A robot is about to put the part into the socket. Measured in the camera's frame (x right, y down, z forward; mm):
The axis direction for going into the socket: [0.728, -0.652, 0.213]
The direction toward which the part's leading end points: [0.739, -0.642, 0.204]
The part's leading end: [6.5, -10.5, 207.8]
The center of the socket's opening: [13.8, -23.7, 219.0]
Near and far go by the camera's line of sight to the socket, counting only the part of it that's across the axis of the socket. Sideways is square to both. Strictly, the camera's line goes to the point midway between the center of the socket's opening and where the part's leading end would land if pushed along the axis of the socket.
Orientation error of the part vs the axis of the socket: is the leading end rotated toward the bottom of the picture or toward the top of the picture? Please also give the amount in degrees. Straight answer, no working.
down, 1 degree

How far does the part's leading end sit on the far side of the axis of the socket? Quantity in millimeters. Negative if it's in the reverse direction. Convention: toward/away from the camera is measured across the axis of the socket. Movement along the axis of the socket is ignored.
-8

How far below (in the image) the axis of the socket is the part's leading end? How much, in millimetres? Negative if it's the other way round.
5

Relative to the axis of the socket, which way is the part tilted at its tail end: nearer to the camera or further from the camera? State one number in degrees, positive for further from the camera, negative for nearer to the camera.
1
